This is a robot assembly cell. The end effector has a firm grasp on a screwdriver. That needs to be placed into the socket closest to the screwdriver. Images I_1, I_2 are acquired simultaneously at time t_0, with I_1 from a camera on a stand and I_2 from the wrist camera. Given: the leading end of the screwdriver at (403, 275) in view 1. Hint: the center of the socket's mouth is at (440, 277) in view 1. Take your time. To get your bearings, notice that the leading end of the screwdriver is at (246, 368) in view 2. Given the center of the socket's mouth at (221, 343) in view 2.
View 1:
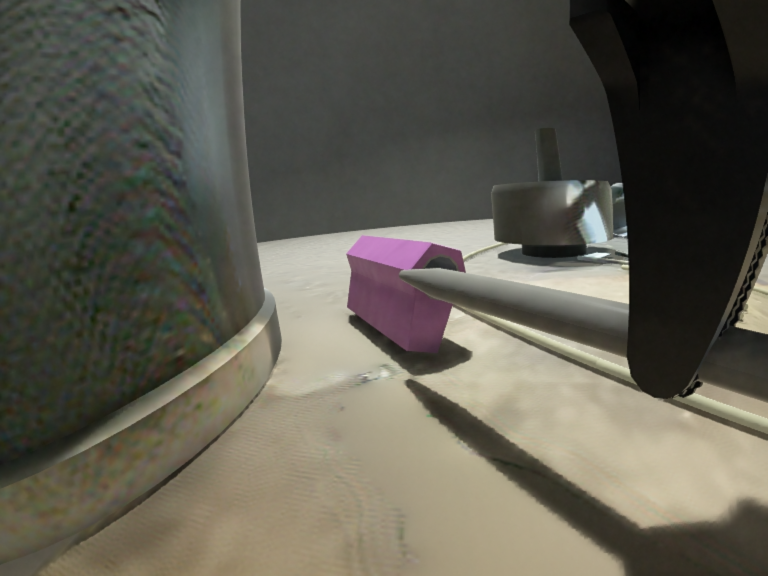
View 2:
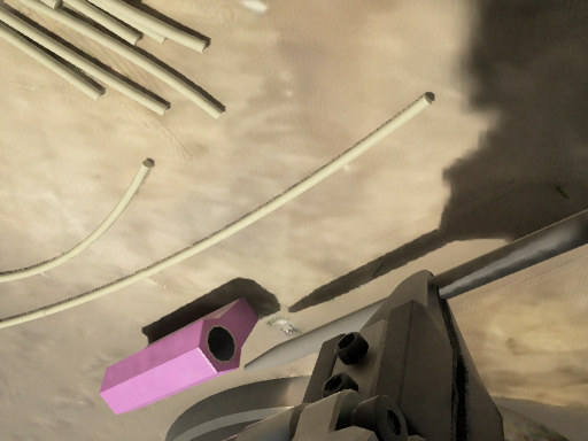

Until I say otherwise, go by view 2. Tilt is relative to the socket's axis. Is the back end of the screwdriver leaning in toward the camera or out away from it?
toward
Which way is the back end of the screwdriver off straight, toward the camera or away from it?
Toward the camera, by 2°.
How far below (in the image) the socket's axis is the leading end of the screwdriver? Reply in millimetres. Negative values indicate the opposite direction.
9.4
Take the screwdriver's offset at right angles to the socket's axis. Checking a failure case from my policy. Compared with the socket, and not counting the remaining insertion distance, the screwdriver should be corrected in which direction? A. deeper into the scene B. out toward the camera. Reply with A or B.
B
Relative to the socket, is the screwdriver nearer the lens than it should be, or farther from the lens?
Farther
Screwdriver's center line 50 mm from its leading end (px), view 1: (596, 322)
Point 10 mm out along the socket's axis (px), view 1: (464, 283)
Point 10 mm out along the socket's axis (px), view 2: (245, 332)
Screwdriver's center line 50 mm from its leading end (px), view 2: (384, 311)
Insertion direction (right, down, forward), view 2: [-0.73, 0.42, 0.54]
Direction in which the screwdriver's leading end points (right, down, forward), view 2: [-0.71, 0.43, 0.56]
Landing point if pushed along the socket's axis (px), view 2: (244, 369)
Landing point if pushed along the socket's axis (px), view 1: (401, 274)
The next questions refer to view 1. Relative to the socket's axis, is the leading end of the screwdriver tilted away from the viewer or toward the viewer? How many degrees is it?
Toward, 1 degree
